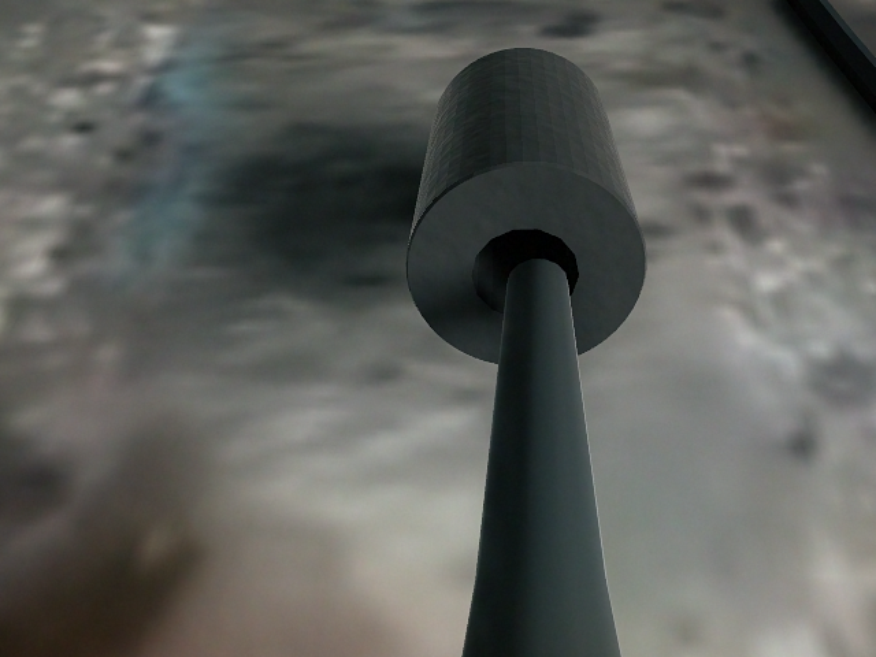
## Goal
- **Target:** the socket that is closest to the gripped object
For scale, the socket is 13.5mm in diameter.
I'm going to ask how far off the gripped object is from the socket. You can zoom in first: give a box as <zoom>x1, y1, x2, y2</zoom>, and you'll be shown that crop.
<zoom>340, 200, 710, 570</zoom>
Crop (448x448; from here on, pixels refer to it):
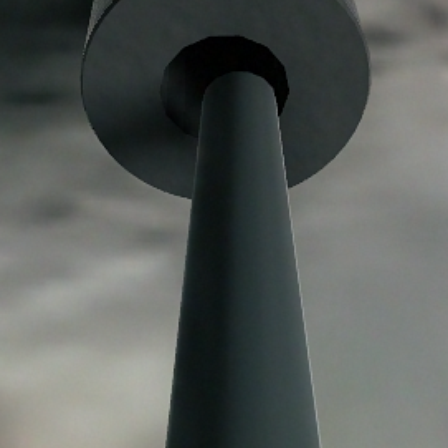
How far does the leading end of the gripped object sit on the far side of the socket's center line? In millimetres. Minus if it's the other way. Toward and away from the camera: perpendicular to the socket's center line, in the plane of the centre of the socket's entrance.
0
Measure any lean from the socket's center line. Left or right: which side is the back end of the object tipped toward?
Left
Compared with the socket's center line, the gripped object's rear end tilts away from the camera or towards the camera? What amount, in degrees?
3.5° away
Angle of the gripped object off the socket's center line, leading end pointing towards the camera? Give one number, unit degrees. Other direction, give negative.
3.5
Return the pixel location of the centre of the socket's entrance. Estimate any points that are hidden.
(224, 91)
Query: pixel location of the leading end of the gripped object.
(239, 101)
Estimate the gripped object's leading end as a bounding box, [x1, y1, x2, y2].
[202, 71, 276, 130]
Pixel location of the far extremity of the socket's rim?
(227, 143)
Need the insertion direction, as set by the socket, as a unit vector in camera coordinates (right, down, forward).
[0.07, -0.59, 0.80]
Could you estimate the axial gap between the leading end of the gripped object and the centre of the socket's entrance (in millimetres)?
1
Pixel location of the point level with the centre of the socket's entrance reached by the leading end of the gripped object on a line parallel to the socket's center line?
(238, 94)
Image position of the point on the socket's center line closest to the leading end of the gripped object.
(224, 98)
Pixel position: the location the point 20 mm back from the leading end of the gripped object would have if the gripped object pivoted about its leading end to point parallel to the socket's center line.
(247, 227)
